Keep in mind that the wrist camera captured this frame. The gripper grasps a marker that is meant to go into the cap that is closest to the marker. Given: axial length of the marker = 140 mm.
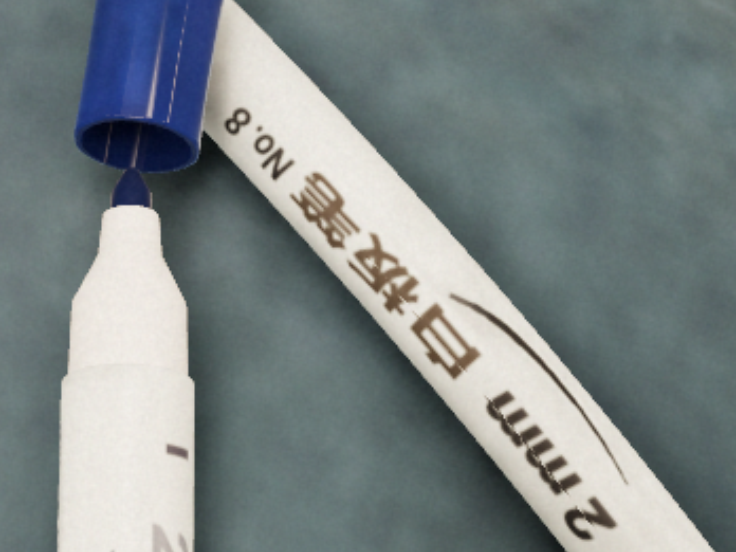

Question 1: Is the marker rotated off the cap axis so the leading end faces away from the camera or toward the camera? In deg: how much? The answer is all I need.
away, 1°

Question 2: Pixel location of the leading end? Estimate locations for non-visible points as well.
(131, 170)

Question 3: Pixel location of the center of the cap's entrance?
(136, 146)

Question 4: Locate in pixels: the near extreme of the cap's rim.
(140, 121)

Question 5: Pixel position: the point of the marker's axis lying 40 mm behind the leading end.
(125, 506)

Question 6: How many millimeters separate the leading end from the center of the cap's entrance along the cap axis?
3.0 mm

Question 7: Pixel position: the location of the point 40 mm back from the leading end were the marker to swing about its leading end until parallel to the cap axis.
(81, 504)

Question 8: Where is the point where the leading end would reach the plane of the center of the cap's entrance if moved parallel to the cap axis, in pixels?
(135, 147)
